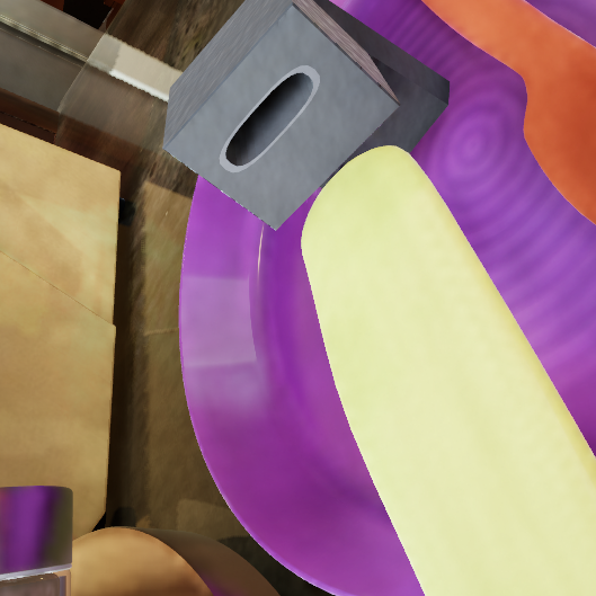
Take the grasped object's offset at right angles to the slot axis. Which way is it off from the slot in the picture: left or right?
Right
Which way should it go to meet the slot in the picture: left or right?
Left
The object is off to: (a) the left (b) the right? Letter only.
b
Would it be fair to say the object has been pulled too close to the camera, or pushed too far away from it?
pulled
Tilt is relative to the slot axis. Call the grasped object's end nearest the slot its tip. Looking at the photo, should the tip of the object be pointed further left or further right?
It should be pointed further right.
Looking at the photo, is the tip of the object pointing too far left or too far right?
It's pointing too far left.
